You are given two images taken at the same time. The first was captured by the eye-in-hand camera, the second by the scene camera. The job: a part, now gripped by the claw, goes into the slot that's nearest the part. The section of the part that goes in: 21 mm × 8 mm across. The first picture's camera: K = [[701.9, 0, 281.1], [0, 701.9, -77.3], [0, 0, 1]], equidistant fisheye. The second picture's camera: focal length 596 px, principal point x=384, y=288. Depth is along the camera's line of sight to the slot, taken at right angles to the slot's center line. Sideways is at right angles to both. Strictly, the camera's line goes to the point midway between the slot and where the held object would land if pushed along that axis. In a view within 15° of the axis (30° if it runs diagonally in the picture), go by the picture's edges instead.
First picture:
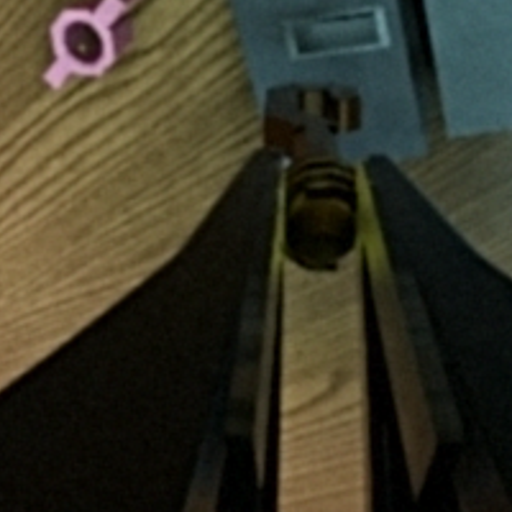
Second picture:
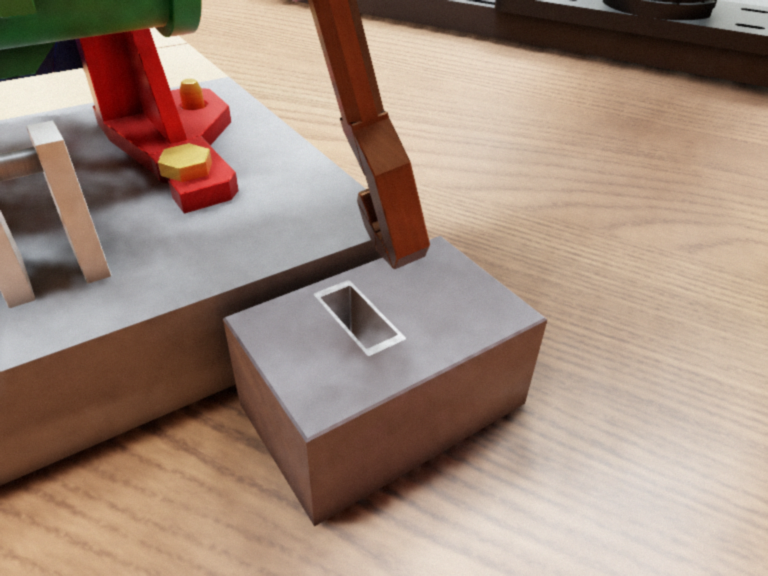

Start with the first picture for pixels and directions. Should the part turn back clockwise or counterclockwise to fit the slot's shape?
counterclockwise

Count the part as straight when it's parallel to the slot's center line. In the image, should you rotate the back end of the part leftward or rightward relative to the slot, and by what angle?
Leftward, 7°

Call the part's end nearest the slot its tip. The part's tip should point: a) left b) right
b

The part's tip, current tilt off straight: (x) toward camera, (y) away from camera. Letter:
y

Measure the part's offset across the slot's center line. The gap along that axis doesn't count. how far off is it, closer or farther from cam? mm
farther, 10 mm

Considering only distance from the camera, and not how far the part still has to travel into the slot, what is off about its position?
It is too far from the camera
